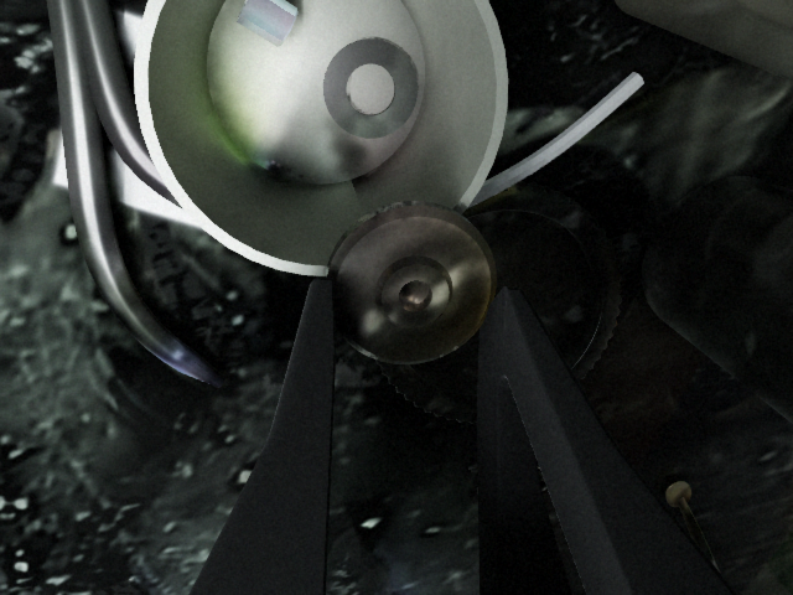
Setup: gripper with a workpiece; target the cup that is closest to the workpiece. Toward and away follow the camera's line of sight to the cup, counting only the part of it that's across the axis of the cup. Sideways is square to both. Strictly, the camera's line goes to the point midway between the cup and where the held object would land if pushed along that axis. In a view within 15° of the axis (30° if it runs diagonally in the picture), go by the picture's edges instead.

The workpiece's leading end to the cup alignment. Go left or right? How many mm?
Left, 1 mm
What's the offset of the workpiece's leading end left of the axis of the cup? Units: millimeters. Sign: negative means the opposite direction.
-1
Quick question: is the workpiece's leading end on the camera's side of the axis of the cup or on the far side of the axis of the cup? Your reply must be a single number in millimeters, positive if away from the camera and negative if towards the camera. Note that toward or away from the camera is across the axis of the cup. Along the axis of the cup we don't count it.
34
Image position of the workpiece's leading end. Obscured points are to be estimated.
(409, 280)
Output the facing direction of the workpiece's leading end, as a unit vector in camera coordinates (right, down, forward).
[-0.14, -0.41, 0.90]
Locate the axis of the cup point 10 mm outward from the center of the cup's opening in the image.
(332, 113)
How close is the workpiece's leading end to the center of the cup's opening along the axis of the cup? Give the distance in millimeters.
Hard to tell when looking along the axis: about 0 to 10 mm. A look from the side would settle it.
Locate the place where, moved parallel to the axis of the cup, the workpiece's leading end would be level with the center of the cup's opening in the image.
(408, 279)
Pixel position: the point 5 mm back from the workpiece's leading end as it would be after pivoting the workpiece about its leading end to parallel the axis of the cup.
(413, 291)
